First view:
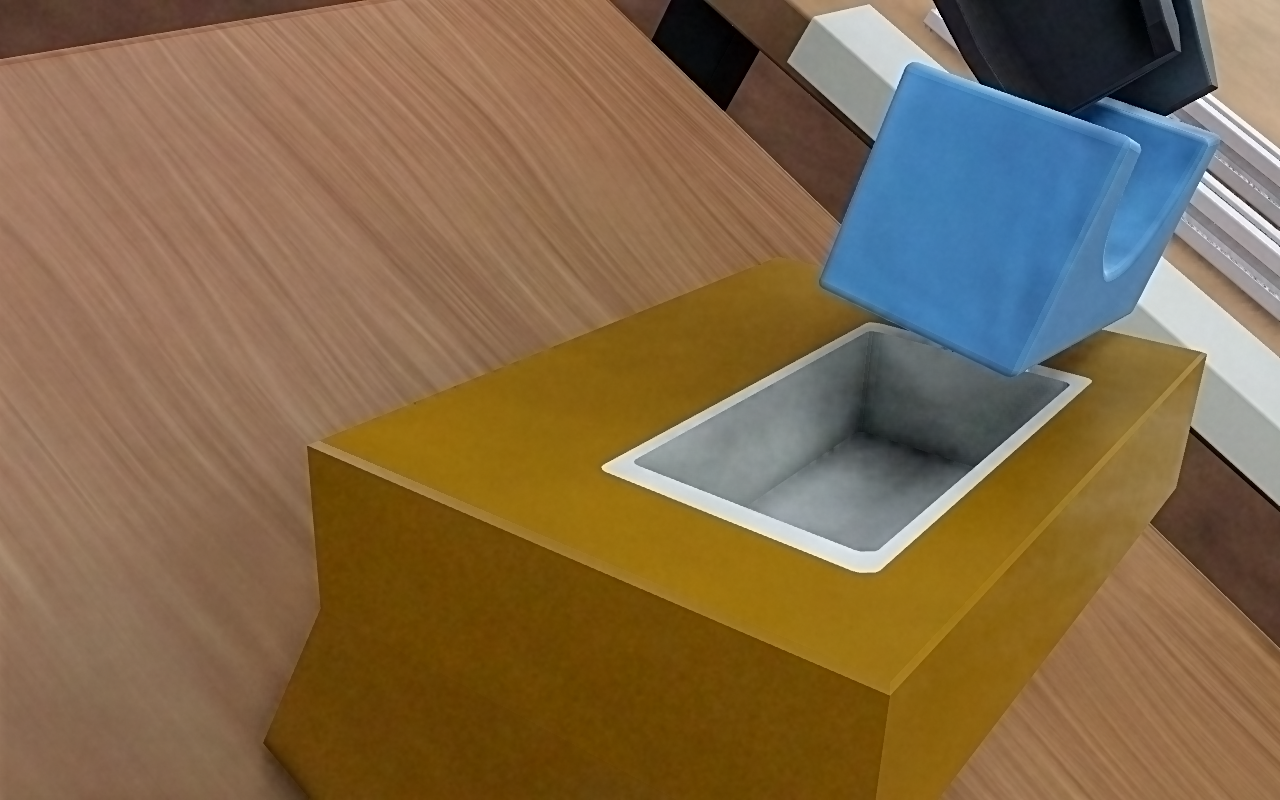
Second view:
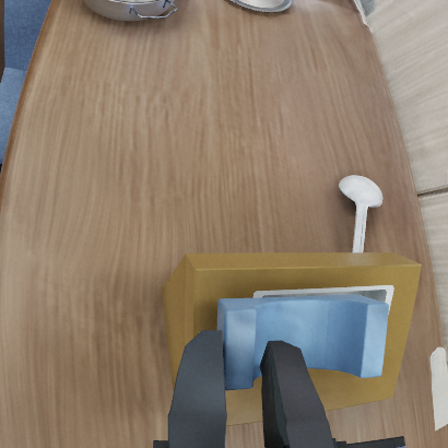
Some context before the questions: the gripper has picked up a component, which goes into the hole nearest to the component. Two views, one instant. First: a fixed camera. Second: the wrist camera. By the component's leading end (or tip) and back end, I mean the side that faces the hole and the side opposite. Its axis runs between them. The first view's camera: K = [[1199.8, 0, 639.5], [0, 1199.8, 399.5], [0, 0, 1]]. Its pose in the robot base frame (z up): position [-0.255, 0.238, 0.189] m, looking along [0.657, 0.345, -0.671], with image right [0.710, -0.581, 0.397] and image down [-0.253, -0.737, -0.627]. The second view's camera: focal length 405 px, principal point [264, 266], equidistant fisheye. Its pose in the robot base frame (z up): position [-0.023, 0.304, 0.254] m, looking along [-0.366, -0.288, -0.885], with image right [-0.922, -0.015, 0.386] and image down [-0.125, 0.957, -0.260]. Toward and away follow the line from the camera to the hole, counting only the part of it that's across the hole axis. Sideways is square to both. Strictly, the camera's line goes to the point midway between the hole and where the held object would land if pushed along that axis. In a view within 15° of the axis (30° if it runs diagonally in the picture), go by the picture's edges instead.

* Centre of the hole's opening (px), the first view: [870, 419]
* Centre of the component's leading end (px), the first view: [988, 303]
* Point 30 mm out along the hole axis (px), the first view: [895, 208]
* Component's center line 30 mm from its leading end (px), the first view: [1071, 104]
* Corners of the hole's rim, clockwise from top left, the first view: [624, 465], [869, 330], [1074, 381], [871, 555]
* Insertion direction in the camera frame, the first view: [-0.03, 0.92, 0.39]
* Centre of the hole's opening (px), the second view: [324, 326]
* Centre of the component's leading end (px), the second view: [289, 329]
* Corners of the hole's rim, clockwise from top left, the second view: [259, 295], [387, 289], [375, 350], [254, 364]
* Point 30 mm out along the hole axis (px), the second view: [355, 354]
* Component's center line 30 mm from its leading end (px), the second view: [311, 349]
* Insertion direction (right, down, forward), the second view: [-0.32, -0.28, 0.90]
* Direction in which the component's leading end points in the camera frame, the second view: [-0.21, -0.09, 0.97]
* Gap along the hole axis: 12 mm
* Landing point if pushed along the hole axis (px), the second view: [278, 318]
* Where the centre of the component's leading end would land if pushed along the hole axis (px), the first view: [976, 381]
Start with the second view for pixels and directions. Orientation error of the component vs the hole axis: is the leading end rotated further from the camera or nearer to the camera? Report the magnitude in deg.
Further, 13.2 deg
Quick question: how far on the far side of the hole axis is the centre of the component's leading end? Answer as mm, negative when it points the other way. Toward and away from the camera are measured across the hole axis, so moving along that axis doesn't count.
-21
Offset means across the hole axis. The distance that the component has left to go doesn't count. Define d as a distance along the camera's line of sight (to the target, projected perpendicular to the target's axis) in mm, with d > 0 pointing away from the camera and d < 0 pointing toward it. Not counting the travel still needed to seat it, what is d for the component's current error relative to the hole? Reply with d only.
-21
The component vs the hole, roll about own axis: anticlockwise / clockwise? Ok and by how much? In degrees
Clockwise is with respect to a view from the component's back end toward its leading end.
Anticlockwise, 1.2 deg
